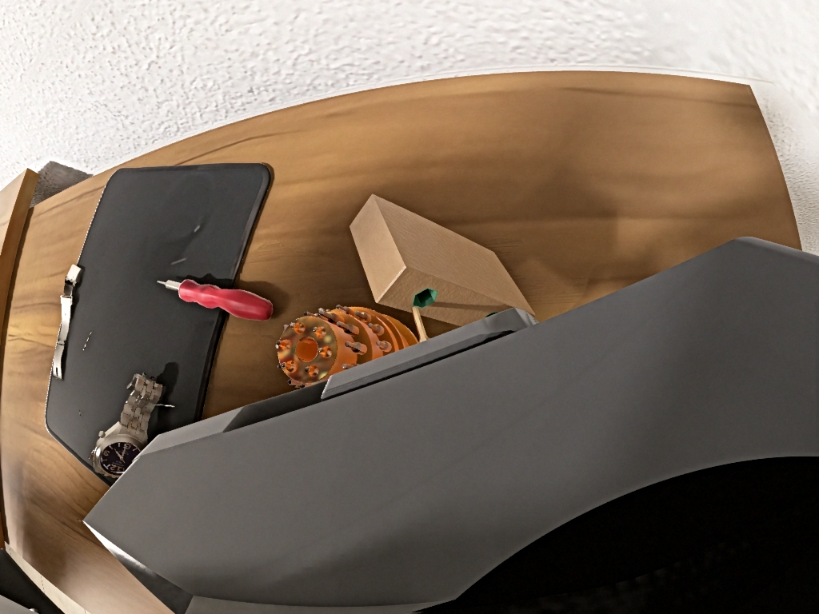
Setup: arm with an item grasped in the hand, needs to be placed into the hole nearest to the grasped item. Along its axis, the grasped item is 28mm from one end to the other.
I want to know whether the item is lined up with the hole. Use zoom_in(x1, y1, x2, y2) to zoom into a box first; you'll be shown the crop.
zoom_in(360, 270, 460, 370)
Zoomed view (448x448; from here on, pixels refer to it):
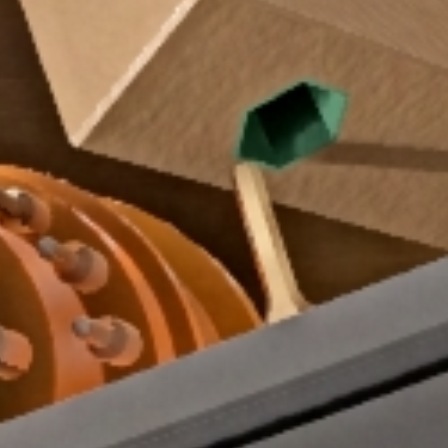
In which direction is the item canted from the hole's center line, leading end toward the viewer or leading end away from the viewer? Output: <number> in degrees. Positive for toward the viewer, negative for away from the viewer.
20
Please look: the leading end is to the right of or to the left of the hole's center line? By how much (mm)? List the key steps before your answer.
Leading end at [241, 162], hole at [291, 125]
Gap along the axis ≈ 1.4 mm
Pushed straight in, it lands at [235, 147]
Its miss has a component of 60.1 px to the left
Scale that way ≈ 15.28 px/mm
Offset = 60.1 / 15.28 = 3.9 mm
=> 3.9 mm left
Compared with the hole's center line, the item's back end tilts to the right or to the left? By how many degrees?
7° left
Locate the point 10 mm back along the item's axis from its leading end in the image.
[285, 306]
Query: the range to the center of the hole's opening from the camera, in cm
11.9 cm
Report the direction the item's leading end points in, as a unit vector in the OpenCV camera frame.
[-0.28, -0.91, 0.31]
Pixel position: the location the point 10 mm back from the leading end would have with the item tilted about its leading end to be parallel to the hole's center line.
[292, 279]
